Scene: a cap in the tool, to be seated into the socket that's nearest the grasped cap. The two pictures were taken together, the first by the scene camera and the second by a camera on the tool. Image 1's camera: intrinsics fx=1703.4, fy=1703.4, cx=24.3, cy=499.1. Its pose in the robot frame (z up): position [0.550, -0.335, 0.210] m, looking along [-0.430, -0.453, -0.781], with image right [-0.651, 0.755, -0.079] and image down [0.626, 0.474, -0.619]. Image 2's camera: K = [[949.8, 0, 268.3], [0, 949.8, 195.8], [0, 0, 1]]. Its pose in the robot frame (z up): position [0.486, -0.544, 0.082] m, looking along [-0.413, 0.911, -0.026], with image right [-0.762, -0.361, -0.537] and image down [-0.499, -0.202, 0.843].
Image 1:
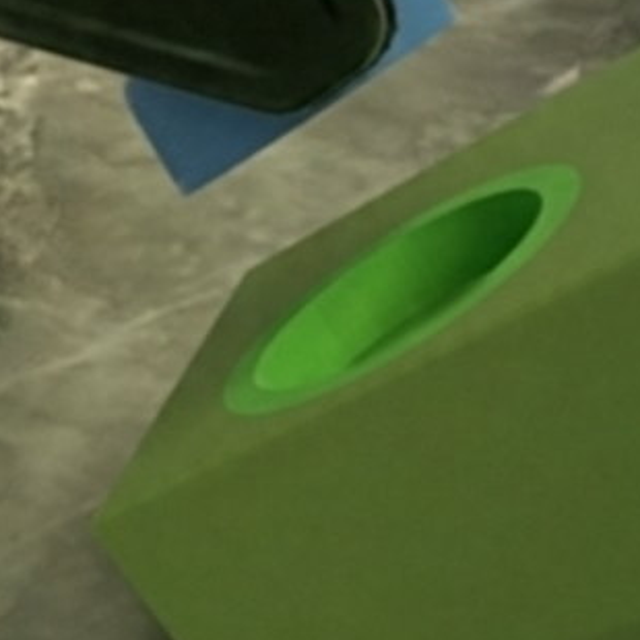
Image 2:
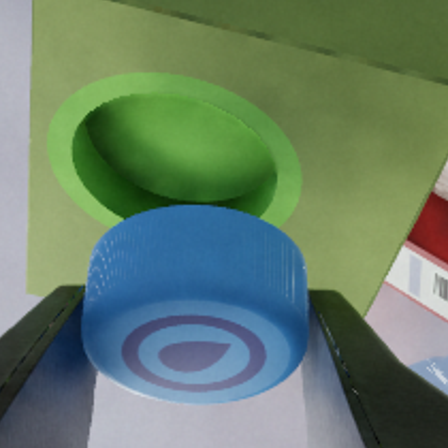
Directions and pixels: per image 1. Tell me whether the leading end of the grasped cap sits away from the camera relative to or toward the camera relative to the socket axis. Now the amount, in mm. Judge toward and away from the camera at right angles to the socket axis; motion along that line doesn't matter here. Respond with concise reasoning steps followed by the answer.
Image 1: leading end at (317, 109), socket at (393, 287)
Image 2: leading end at (198, 275), socket at (174, 170)
Let g be the gap along the axis, d the offset away from image 1's camera, and s the offset to the right in image 1
s ≈ 3.6 mm
In image 1 it looks 19.9 mm out along the axis: 0.97 g + 0.26 d = 19.9
In image 2 it looks 7.7 mm across the axis (right is positive): 0.92 d + 0.4 s = 7.7
Solving: g = 18.7 mm, d = 6.8 mm
=> away, 6.8 mm
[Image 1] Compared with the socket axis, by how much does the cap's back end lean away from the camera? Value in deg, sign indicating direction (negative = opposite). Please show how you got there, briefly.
If it were straight, the cap would be seen about 81° from end-on
It's seen about 89° from end-on
Its back end leans 89 - 81 = 8° away from the camera, so its leading end points toward the camera
=> 8
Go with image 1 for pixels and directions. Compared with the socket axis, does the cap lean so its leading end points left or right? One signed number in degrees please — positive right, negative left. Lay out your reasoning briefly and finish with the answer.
Leading end at (317, 109)
10 mm back along its center line: (266, 26)
If it were straight, that would be at (264, 28)
The difference has a component of 2.9 px right
At about 10.05 px/mm, that's 2.9 / 10.05 = 0.3 mm
Its back end leans asin(0.3 / 10) = 2° that way, so its leading end points left
=> -2
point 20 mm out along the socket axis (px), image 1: (287, 128)
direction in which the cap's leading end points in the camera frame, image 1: [0.55, 0.83, 0.12]
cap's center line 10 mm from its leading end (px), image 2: (195, 331)
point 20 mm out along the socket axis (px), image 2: (148, 267)
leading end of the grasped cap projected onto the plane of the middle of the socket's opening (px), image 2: (218, 185)
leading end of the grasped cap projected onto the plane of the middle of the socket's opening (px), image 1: (413, 254)
